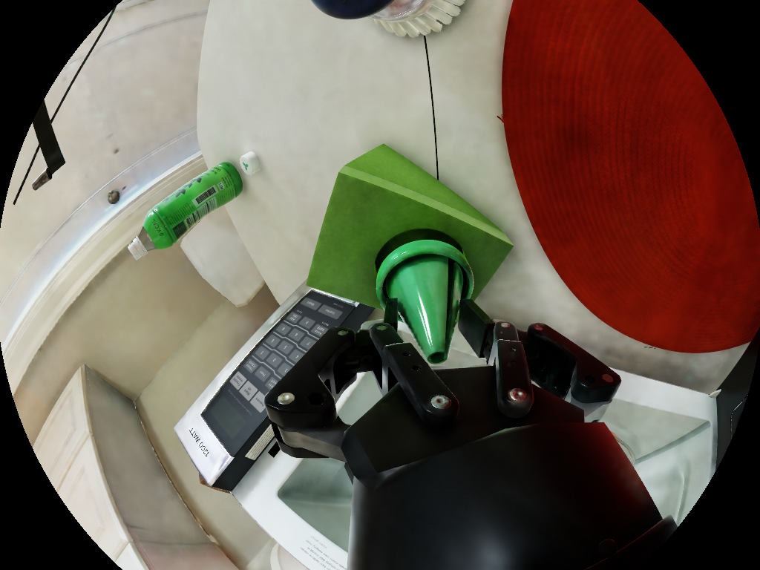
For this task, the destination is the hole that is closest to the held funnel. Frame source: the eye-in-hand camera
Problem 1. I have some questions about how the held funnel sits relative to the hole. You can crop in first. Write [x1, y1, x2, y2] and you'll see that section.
[320, 150, 570, 400]
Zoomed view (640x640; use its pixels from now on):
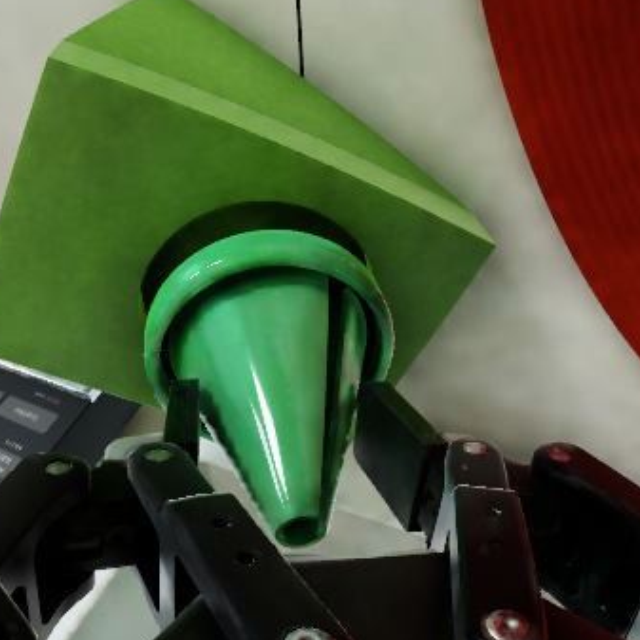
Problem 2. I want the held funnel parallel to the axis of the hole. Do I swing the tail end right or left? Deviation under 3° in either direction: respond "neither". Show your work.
Leading end at (267, 338)
50 mm back along its center line: (290, 467)
If it were straight, that would be at (286, 469)
The difference has a component of 4.5 px right
At about 4.35 px/mm, that's 4.5 / 4.35 = 1.0 mm
Its tail end leans asin(1.0 / 50) = 1° that way, so its leading end points left
Answer: neither
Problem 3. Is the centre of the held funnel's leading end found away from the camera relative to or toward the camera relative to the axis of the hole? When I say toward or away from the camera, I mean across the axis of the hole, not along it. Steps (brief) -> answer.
Leading end at (267, 338), hole at (258, 309)
Gap along the axis ≈ 10.6 mm
Pushed straight in, it lands at (264, 317)
Its miss has a component of 8.6 px away from the camera
Scale that way ≈ 2.76 px/mm
Offset = 8.6 / 2.76 = 3.1 mm
Answer: Away
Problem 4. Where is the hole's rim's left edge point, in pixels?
(141, 327)
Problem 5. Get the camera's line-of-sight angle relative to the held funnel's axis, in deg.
37
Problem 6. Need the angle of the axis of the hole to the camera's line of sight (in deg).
35
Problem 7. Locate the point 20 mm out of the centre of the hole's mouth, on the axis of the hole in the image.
(264, 351)
